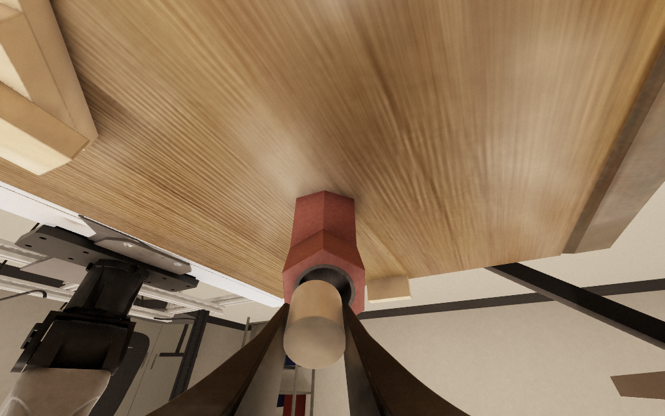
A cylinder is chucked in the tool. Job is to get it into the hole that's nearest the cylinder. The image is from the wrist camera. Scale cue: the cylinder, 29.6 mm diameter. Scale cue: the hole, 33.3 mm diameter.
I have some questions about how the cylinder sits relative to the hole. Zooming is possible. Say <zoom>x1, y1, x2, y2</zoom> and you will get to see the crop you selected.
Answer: <zoom>260, 270, 380, 390</zoom>
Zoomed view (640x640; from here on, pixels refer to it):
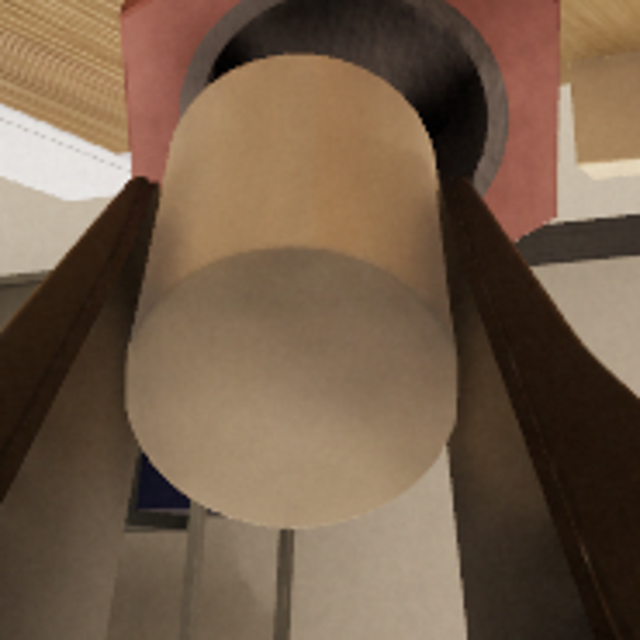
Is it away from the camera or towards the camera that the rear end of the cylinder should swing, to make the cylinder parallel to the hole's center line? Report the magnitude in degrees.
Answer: towards, 0.4 degrees
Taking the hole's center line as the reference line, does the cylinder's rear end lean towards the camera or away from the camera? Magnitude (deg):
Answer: away, 0.4 degrees
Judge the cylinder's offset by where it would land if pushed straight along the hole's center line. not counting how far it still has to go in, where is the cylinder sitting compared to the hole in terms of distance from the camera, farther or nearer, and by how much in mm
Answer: farther, 1.5 mm
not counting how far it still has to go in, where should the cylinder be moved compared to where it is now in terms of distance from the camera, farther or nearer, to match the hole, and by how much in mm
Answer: nearer, 1.5 mm
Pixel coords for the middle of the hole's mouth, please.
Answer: (344, 122)
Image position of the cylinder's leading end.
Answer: (302, 172)
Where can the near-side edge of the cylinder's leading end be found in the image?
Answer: (303, 50)
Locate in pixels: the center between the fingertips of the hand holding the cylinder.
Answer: (290, 201)
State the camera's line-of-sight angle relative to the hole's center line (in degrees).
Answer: 33.1 degrees
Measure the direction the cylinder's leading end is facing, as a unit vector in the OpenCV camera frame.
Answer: [-0.03, -0.25, 0.97]
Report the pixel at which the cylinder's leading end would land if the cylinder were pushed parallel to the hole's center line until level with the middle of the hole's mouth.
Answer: (303, 134)
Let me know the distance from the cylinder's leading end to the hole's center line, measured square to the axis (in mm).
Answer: 4.9 mm
